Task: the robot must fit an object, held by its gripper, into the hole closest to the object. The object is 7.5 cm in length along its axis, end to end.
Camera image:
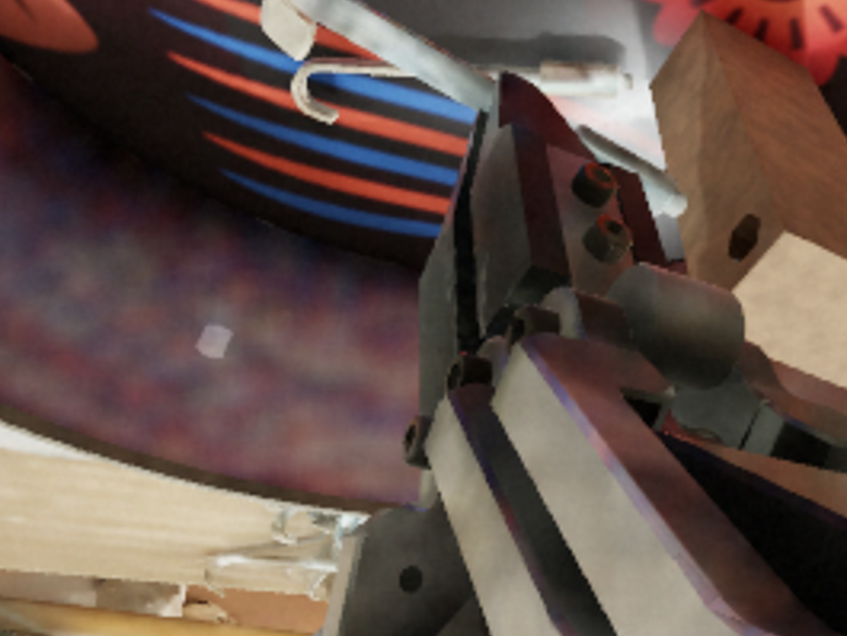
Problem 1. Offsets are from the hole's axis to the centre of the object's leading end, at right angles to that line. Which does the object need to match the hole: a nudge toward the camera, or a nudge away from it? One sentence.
It needs a nudge toward the camera.

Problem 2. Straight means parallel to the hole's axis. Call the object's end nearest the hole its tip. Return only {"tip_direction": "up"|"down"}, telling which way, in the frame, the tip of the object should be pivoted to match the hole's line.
{"tip_direction": "up"}

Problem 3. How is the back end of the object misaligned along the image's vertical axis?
Tilted up

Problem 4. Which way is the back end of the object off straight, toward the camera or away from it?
Away from the camera, by 8°.

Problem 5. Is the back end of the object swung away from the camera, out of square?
Yes
